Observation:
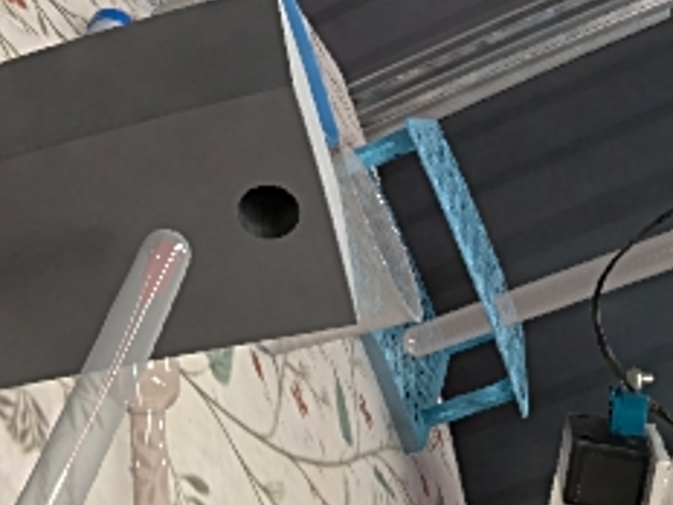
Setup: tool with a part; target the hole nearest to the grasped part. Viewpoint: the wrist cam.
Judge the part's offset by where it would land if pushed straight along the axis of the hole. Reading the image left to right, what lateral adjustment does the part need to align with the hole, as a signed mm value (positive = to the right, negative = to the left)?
+10.3 mm
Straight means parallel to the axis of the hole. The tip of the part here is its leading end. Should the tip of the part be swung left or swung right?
It should be swung left.
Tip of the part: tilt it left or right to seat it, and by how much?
Left by 13°
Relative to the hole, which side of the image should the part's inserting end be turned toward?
Left
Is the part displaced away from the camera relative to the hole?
Yes
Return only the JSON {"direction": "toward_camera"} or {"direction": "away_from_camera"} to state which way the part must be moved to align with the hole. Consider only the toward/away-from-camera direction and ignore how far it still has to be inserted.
{"direction": "toward_camera"}
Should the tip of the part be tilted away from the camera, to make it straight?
Yes
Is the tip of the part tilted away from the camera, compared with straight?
No
